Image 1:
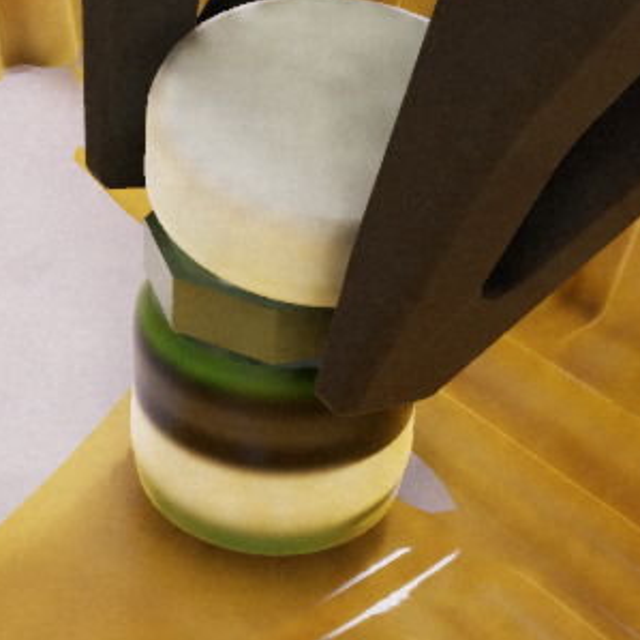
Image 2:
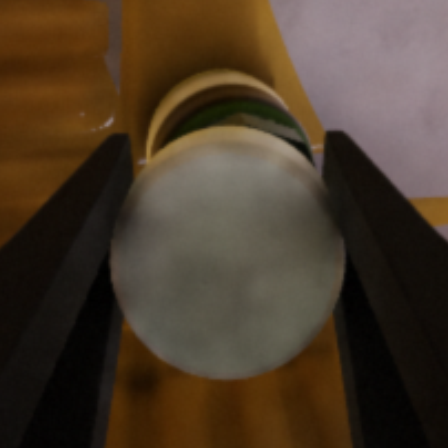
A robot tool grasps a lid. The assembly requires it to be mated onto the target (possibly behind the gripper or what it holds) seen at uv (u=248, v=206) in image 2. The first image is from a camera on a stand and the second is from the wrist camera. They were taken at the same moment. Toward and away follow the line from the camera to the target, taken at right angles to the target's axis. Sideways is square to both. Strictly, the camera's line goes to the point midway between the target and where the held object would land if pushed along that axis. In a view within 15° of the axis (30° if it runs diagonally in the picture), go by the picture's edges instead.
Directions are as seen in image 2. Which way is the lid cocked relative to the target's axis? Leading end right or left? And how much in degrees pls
8° right
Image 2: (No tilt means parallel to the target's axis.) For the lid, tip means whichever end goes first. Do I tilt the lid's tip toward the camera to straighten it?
Yes.
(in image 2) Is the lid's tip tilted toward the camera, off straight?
No.
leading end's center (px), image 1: [322, 175]
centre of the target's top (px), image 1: [283, 226]
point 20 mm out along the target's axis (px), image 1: [293, 38]
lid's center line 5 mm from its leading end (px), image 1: [328, 134]
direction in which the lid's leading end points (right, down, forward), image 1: [-0.04, 0.70, 0.72]
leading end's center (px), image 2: [228, 235]
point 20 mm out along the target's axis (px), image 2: [279, 276]
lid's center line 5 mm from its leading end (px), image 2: [228, 250]
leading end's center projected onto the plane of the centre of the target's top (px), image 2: [219, 210]
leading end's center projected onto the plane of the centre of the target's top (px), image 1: [317, 247]
